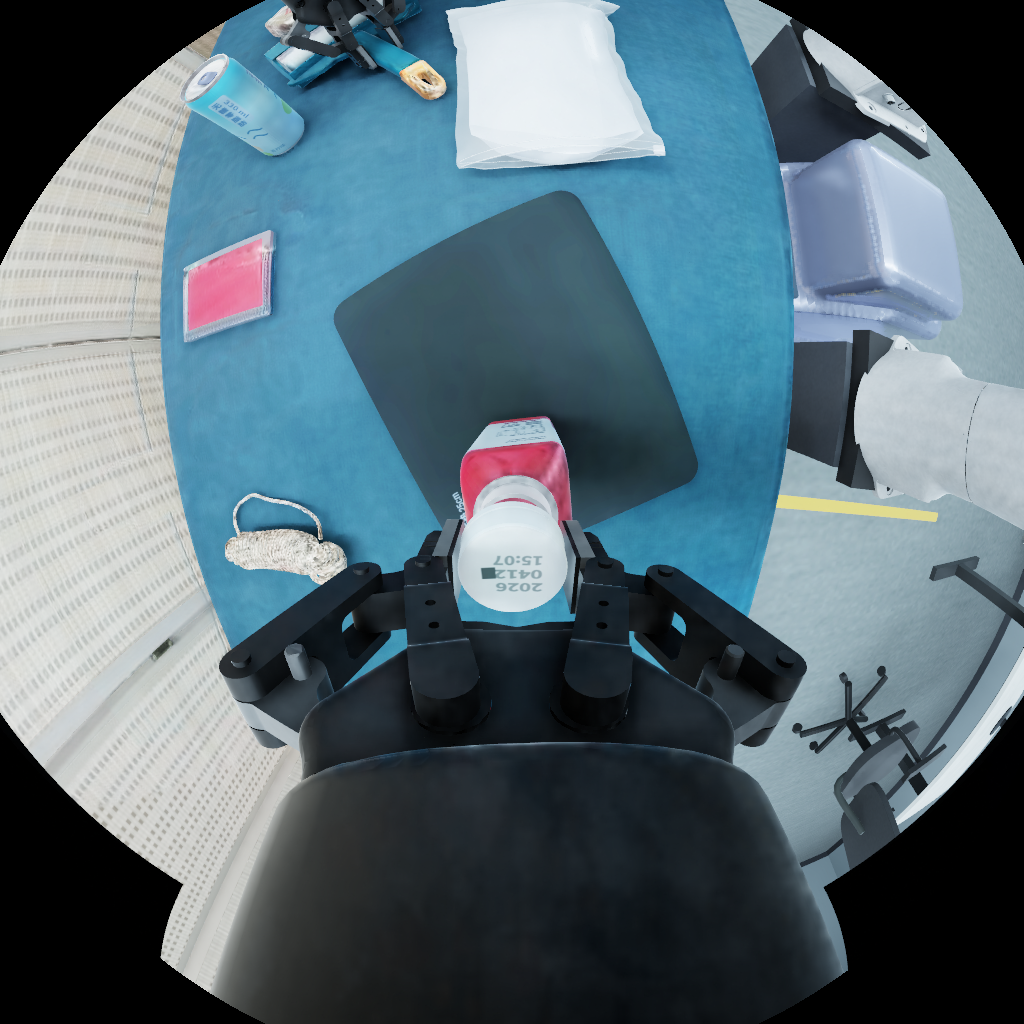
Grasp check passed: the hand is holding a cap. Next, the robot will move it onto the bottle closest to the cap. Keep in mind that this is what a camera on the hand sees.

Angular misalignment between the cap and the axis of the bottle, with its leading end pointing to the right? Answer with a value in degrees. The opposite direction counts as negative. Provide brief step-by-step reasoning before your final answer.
Leading end at (512, 547)
10 mm back along its center line: (512, 561)
If it were straight, that would be at (510, 558)
The difference has a component of 2.0 px to the right
At about 2.72 px/mm, that's 2.0 / 2.72 = 0.7 mm
Its tail end leans asin(0.7 / 10) = 4° that way, so its leading end points to the left
So: -4

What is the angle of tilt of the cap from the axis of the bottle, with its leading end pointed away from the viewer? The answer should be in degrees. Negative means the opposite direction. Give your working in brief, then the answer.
Leading end at (512, 547)
10 mm back along its center line: (512, 561)
If it were straight, that would be at (510, 558)
The difference has a component of 3.3 px away from the viewer
At about 2.41 px/mm, that's 3.3 / 2.41 = 1.4 mm
Its tail end leans asin(1.4 / 10) = 8° that way, so its leading end points toward the viewer
So: -8

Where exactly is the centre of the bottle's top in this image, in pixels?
(514, 531)

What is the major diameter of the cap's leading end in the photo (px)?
103

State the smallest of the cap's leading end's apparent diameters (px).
85

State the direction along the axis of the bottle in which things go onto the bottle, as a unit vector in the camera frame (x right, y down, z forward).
[0.05, -0.34, 0.94]

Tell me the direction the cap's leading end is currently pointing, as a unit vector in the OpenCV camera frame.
[-0.01, -0.48, 0.88]

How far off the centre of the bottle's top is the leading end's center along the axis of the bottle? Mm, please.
17.0 mm

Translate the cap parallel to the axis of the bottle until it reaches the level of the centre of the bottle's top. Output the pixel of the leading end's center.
(514, 530)

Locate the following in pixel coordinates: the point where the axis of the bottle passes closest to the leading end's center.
(512, 547)
